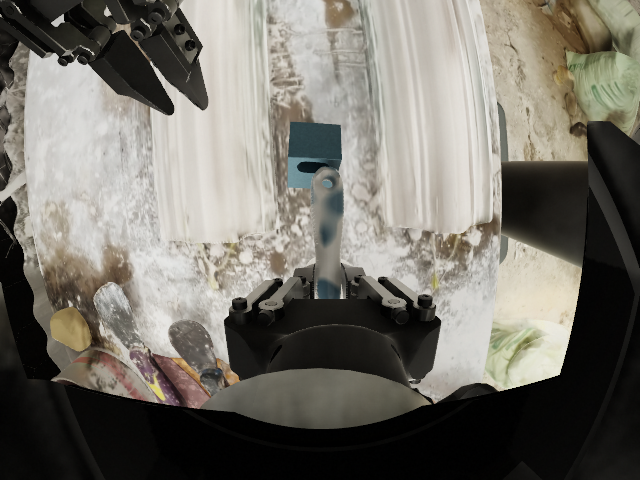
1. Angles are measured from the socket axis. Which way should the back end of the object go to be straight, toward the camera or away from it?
Toward the camera, by 8°.
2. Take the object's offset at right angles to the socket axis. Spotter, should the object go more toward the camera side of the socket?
No
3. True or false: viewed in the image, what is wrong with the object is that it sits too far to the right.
True
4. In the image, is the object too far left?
No
